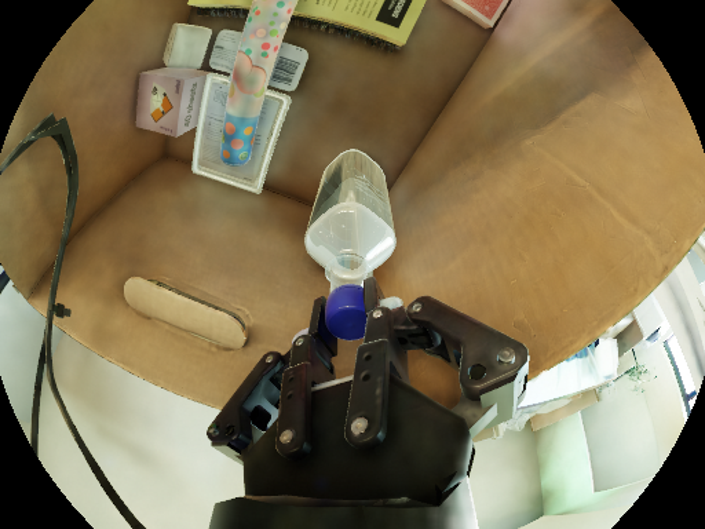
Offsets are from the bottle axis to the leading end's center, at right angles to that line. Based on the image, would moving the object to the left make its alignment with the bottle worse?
No
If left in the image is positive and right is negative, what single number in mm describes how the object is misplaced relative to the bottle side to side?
-2 mm
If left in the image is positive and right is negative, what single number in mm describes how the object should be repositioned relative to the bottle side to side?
+2 mm
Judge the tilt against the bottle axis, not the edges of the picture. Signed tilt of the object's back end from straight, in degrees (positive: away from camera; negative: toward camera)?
-13°
